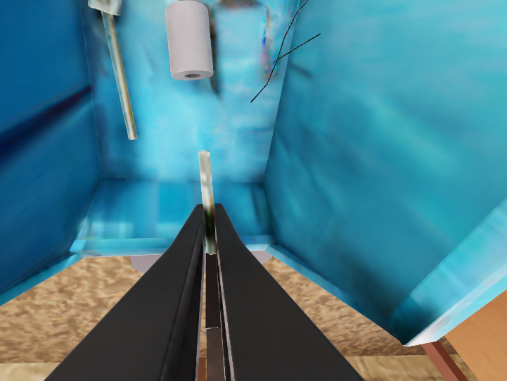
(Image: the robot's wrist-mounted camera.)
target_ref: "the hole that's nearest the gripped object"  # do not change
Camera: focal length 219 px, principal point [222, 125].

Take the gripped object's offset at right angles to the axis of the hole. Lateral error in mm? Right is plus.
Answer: 2.2 mm
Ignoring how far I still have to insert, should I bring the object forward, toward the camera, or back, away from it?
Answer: I should bring it forward.
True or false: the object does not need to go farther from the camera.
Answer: True
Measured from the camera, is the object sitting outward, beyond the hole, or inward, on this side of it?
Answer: Outward
